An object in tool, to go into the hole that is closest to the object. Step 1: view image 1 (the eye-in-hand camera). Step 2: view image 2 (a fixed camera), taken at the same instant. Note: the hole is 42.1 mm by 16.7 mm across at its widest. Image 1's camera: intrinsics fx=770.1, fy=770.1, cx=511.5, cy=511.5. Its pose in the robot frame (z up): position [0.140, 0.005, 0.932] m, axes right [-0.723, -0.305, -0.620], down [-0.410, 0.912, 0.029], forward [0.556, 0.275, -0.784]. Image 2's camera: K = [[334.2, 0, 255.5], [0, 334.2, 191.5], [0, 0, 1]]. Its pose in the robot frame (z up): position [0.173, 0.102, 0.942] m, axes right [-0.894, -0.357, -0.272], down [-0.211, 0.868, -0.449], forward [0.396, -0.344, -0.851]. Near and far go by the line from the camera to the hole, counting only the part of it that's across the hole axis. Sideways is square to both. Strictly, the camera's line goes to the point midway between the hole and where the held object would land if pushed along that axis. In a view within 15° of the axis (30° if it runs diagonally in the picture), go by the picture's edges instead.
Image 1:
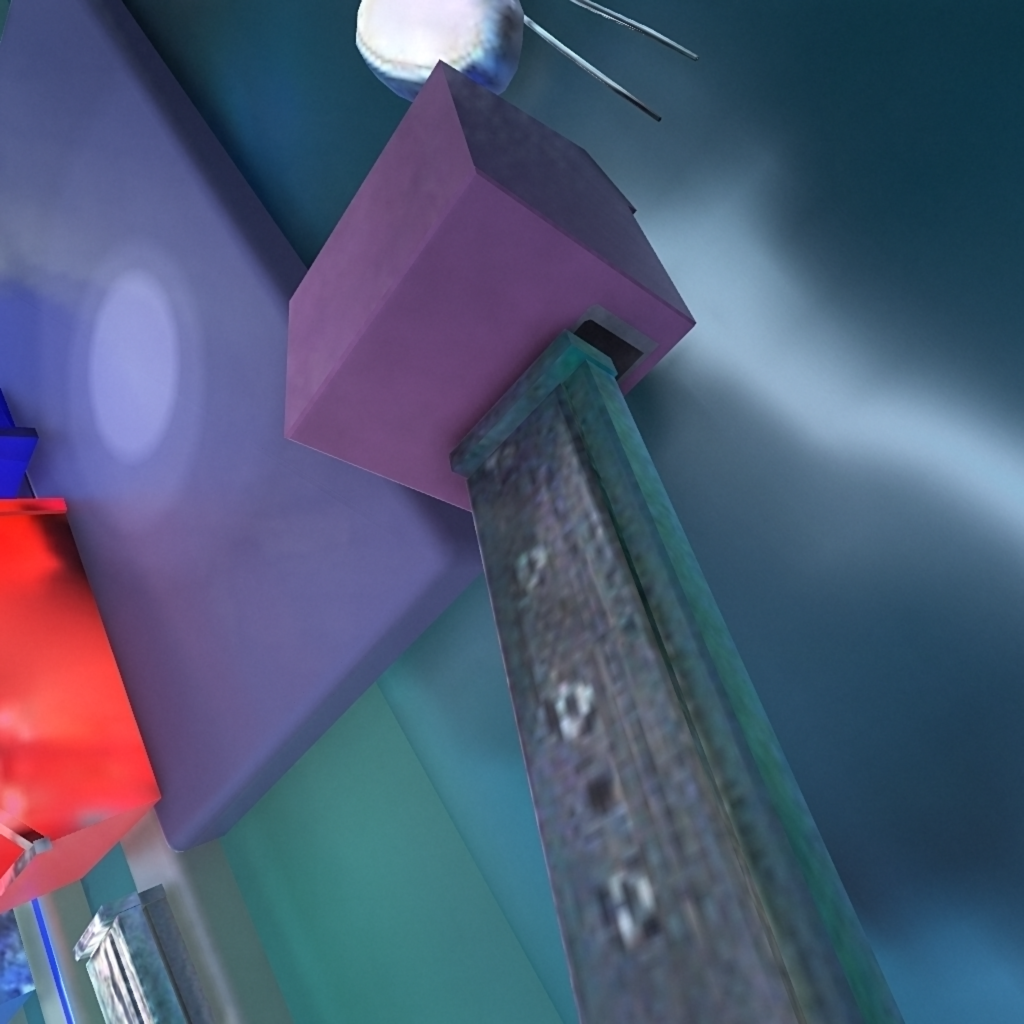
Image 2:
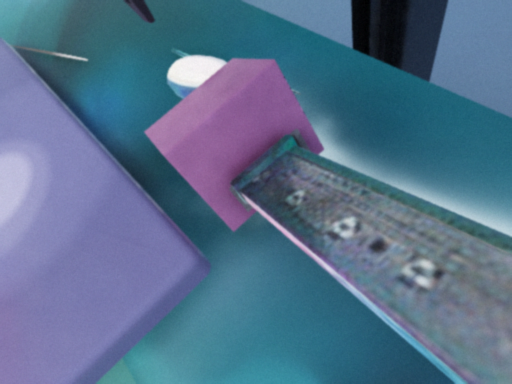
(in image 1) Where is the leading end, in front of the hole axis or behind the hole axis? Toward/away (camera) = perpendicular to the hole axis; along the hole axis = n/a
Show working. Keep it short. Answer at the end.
Image 1: leading end at [525, 407], hole at [552, 404]
Image 2: leading end at [264, 167], hole at [272, 170]
Let g be the gap along the axis, d the offset away from image 1's camera, and s the offset to the right in image 1
s ≈ -5.8 mm
In image 1 it looks -1.2 mm out along the axis: 0.66 g + 0.75 d + 0.02 s = -1.2
In image 2 it looks 0.6 mm across the axis (down is positive): 0.84 d - 0.54 s = 0.6
Solving: g = 1.8 mm, d = -3.0 mm
=> in front

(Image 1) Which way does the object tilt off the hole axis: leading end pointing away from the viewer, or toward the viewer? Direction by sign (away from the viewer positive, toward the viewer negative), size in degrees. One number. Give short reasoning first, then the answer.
If it were straight, the object would be seen about 41° from end-on
It's seen about 41° from end-on
Its rear end leans 41 - 41 = 0°
=> 0

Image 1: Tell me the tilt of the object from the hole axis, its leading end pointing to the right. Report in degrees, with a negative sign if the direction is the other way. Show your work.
Leading end at [525, 407]
50 mm back along its center line: [582, 589]
If it were straight, that would be at [577, 589]
The difference has a component of 4.4 px to the right
At about 5.72 px/mm, that's 4.4 / 5.72 = 0.8 mm
Its rear end leans asin(0.8 / 50) = 1° that way, so its leading end points to the left
=> -1

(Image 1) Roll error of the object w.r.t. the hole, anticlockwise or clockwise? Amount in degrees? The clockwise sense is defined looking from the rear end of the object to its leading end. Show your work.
Across its leading end, its midline runs from [470, 464] to [587, 342]
Matched to the hole, that would run from [472, 465] to [585, 341]
So it's rolled about 2° clockwise
=> clockwise, 2 degrees

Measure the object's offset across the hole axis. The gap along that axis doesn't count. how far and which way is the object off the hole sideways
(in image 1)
5.8 mm left

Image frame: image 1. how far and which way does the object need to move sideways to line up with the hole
5.8 mm right
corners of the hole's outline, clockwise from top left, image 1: [587, 317], [644, 353], [522, 477], [467, 452]
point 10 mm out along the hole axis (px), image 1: [562, 434]
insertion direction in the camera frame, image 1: [-0.17, -0.73, 0.67]
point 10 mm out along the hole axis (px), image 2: [281, 176]
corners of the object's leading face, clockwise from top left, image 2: [228, 181], [286, 132], [297, 153], [242, 200]
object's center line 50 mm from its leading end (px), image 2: [322, 202]
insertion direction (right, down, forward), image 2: [-0.44, -0.34, 0.83]
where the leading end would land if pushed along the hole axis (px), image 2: [262, 166]
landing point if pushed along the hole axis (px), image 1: [524, 402]

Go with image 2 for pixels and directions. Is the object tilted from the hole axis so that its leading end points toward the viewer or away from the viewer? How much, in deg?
toward, 1 degree

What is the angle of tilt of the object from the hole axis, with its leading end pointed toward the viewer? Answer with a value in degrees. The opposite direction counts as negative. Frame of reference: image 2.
1

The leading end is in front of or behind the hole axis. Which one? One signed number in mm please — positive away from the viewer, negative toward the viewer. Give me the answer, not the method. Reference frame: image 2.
-6.5

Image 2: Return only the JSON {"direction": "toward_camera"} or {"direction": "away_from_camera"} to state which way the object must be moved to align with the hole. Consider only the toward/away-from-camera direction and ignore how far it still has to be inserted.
{"direction": "away_from_camera"}
